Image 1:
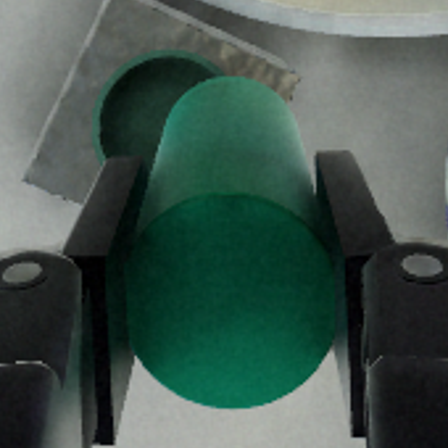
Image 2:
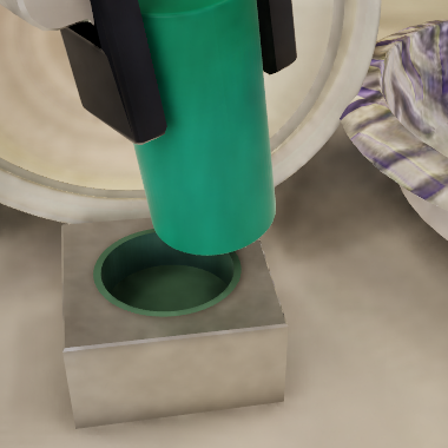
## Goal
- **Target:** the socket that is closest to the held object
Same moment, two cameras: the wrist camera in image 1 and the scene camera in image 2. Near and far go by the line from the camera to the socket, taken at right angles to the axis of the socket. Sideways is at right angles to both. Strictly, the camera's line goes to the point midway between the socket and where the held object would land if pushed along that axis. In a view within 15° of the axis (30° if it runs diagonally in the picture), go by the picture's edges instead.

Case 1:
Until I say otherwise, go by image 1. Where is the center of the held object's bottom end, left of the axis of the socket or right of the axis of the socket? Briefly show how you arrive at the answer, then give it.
Leading end at (231, 143), socket at (167, 125)
Gap along the axis ≈ 11.8 mm
Pushed straight in, it lands at (222, 127)
Its miss has a component of 50.2 px right
Scale that way ≈ 4.38 px/mm
Offset = 50.2 / 4.38 = 11.5 mm
Answer: right
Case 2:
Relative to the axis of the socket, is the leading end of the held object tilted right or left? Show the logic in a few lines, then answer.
Leading end at (231, 143)
50 mm back along its center line: (230, 266)
If it were straight, that would be at (287, 248)
The difference has a component of 60.1 px left
At about 6.94 px/mm, that's 60.1 / 6.94 = 8.7 mm
Its rear end leans asin(8.7 / 50) = 10° that way, so its leading end points right
Answer: right
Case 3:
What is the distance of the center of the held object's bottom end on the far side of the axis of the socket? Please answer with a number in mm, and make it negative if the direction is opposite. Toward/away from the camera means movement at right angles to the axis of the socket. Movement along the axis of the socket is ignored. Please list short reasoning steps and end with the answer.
Image 1: leading end at (231, 143), socket at (167, 125)
Image 2: leading end at (214, 213), socket at (168, 268)
Let g be the gap along the axis, d the offset away from image 1's camera, and s the offset to the right in image 1
s ≈ 11.4 mm
In image 1 it looks 7.4 mm out along the axis: 0.28 g + 0.95 d - 0.11 s = 7.4
In image 2 it looks 12.7 mm out along the axis: 0.79 g - 0.38 d + 0.47 s = 12.7
Solving: g = 12.0 mm, d = 5.6 mm
Answer: 5.6
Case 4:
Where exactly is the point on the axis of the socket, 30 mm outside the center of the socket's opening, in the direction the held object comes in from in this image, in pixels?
(180, 170)
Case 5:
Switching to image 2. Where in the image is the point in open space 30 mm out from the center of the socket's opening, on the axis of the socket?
(161, 159)
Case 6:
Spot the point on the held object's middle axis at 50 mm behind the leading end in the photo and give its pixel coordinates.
(182, 20)
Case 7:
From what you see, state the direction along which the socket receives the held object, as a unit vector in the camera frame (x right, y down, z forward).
[-0.06, 0.78, 0.62]
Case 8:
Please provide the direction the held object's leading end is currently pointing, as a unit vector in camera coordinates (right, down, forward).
[0.04, 0.69, 0.73]
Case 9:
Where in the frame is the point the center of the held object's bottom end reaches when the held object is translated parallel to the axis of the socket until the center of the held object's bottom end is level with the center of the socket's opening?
(214, 253)
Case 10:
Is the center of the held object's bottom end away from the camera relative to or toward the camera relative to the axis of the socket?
away
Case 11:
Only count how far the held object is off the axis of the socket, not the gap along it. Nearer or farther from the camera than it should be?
farther
